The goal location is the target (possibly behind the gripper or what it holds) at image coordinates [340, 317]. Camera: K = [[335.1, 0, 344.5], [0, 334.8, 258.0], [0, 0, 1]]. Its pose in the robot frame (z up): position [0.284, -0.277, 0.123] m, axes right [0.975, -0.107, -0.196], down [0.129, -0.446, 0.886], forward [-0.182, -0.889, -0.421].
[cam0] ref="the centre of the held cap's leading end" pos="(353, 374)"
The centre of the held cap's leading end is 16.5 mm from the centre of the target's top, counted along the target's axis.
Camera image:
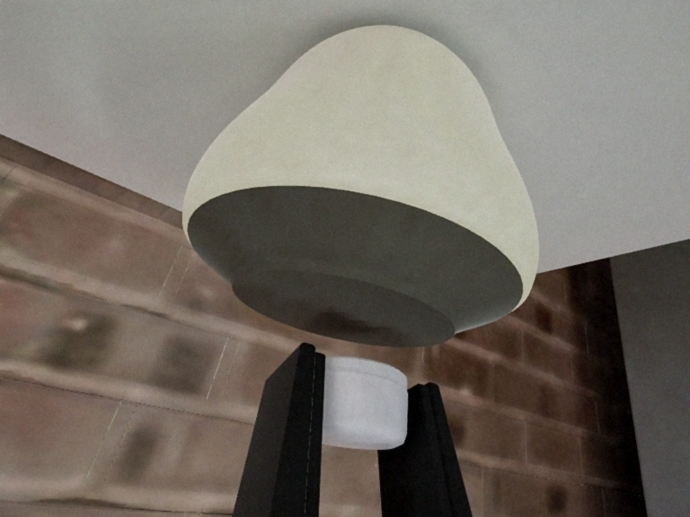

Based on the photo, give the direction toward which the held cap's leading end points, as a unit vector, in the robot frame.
[-0.11, -0.17, -0.98]

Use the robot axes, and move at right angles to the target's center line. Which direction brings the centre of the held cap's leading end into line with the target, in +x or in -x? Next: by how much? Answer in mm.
-x, 7.2 mm

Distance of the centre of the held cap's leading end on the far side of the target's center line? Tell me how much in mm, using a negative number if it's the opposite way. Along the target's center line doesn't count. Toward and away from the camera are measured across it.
-1.8

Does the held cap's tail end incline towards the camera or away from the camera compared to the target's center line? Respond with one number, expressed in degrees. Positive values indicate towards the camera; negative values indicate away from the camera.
10.6

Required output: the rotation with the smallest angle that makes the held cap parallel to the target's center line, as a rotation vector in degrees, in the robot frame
[10, -7, 0]

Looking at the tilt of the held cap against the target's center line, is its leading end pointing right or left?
left

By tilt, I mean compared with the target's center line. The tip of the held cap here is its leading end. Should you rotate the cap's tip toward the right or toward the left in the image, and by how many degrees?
Toward the right, 5.1°

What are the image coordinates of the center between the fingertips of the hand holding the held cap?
(353, 384)

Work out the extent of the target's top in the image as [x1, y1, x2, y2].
[229, 269, 457, 347]

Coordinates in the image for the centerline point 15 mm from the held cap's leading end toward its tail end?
(348, 430)

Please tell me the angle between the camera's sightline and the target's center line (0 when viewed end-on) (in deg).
75.0 degrees

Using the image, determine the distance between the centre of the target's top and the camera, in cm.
10.9 cm

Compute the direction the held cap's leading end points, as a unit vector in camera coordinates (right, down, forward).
[0.10, -0.81, 0.58]

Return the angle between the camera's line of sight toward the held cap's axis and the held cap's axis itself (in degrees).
73.2 degrees

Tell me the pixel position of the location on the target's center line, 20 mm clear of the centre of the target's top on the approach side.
(327, 382)

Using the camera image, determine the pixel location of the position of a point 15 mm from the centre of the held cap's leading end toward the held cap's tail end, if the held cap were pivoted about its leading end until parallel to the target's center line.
(343, 430)

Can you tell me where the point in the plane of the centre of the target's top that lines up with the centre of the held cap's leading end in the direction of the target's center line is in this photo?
(362, 320)
